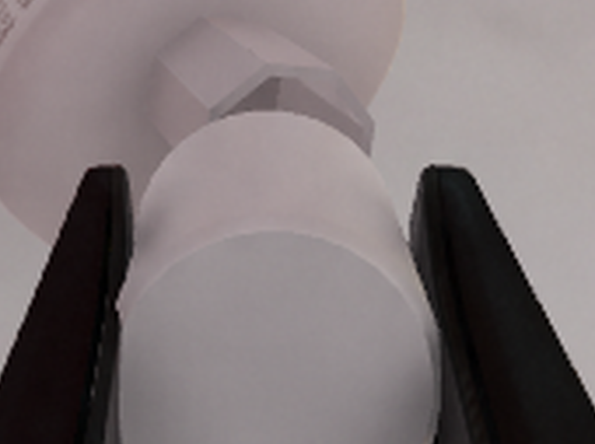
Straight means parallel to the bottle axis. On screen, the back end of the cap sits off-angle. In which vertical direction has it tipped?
Up
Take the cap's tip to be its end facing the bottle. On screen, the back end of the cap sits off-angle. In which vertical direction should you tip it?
Down
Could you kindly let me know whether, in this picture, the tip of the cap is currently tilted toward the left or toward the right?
The tip is tilted toward the right.
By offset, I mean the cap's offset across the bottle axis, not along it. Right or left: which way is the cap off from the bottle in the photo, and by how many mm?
Left, 6.3 mm
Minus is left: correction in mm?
6.3 mm
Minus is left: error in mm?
-6.3 mm
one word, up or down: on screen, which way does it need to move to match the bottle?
up
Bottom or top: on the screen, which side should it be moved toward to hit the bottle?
top
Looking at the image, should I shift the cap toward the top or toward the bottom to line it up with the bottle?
Shift it toward the top of the image.
